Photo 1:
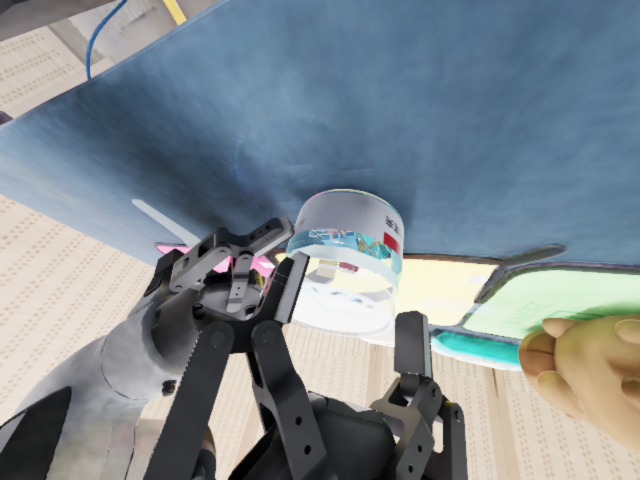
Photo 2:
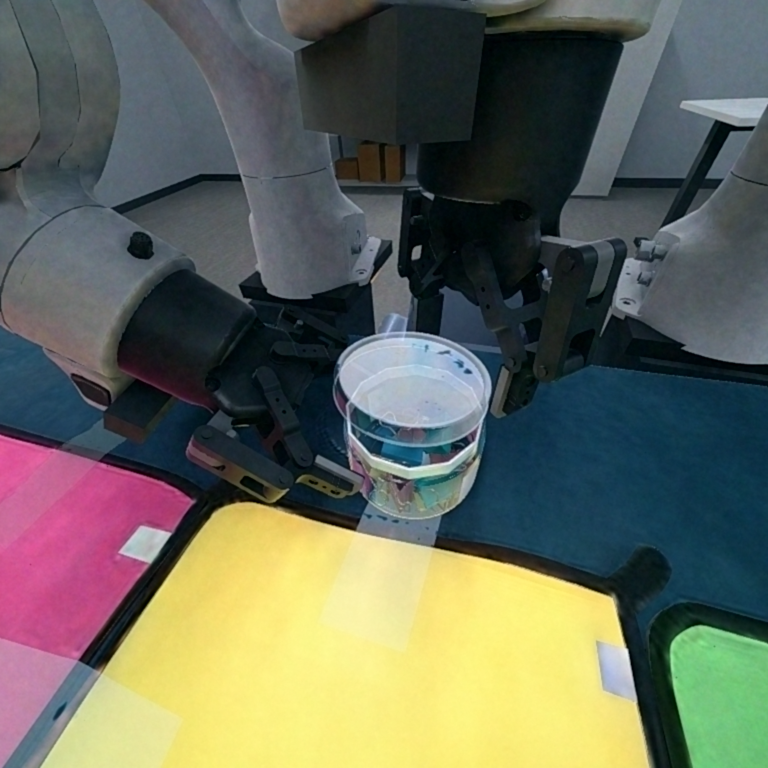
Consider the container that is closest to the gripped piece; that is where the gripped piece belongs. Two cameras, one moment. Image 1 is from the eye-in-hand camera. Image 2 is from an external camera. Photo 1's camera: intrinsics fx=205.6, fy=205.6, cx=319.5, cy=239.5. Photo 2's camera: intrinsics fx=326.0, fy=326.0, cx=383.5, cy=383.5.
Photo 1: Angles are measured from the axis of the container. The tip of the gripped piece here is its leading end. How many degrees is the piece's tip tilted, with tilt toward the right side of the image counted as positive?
-2°

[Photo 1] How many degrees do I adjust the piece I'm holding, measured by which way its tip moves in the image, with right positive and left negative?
2°

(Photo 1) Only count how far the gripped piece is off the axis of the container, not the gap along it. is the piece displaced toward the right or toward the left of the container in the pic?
toward the left

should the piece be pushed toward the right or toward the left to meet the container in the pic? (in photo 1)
toward the right

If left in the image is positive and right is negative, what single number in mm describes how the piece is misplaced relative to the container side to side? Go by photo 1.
+6.0 mm

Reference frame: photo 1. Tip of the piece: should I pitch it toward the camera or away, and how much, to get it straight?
Toward, 7°

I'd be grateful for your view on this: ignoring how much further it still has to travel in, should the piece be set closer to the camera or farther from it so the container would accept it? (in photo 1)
farther

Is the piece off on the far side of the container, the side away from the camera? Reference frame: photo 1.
No
